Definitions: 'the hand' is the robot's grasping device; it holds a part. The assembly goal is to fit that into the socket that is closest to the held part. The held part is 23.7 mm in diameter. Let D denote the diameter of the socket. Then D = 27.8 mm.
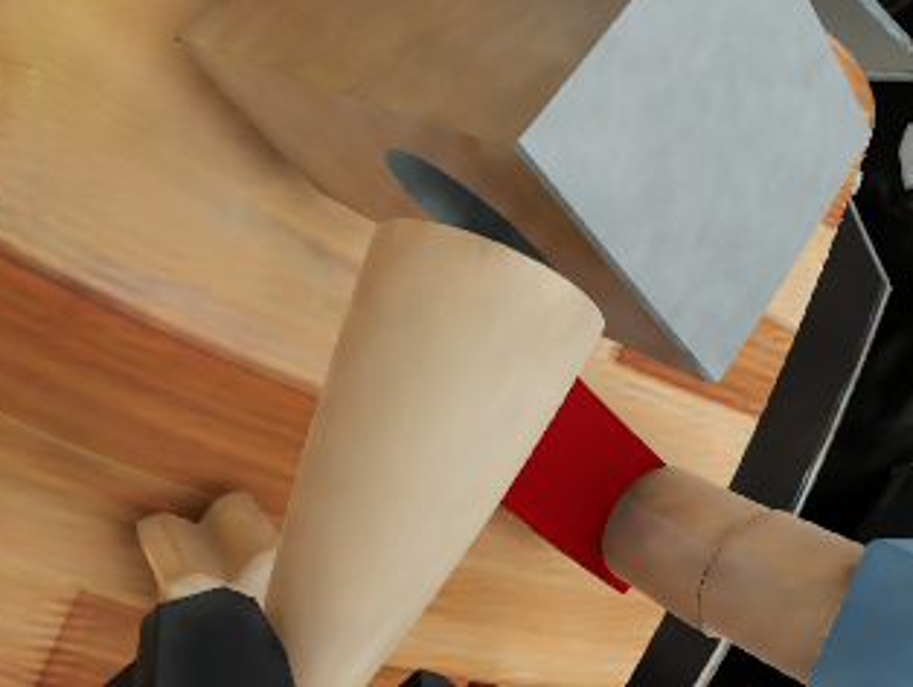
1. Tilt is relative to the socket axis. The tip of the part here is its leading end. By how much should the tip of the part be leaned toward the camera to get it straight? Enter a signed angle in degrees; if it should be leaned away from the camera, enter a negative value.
9°
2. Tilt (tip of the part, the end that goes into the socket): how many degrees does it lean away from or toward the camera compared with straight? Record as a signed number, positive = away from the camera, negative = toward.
9°
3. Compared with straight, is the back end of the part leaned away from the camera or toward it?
Toward the camera
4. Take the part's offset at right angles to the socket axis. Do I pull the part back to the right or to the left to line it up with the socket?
left
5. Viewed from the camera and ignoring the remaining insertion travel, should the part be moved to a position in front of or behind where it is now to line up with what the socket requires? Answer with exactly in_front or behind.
behind
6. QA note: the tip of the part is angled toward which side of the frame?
Left
